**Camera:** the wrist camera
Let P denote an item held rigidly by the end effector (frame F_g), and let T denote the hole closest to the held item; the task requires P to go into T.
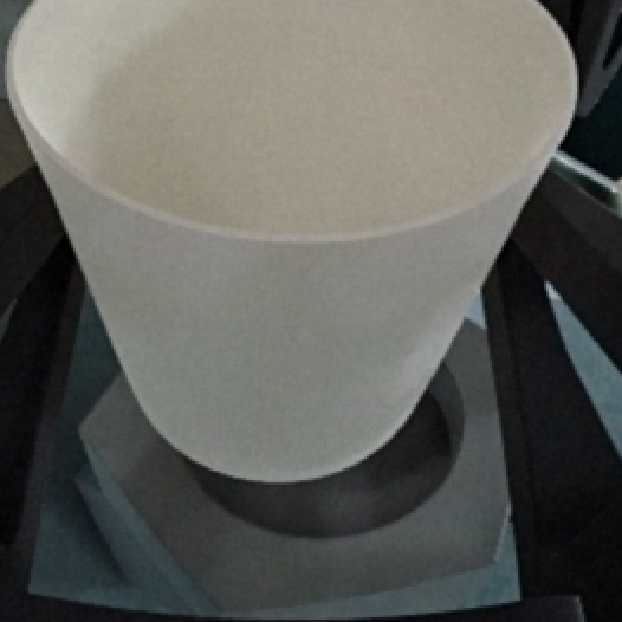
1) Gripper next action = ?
Move the item 9.0 mm to the right and 4.0 mm away from the viewer. Then slide it straight in.
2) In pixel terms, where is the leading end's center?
(276, 365)
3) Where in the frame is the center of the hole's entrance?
(320, 411)
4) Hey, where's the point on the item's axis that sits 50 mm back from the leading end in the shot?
(287, 167)
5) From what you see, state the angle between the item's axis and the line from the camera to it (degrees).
33°
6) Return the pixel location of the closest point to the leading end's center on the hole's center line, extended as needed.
(328, 351)
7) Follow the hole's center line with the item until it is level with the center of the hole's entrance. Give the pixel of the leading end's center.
(273, 424)
